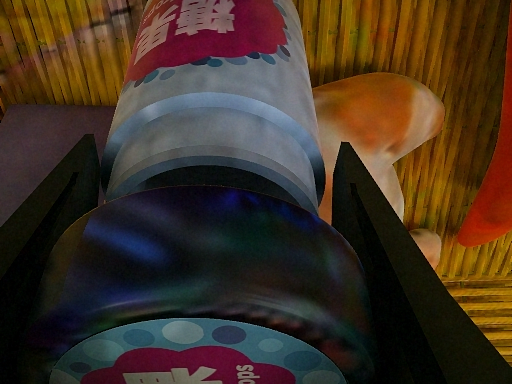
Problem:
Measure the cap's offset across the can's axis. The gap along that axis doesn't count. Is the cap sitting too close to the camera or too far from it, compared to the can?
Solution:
Too close
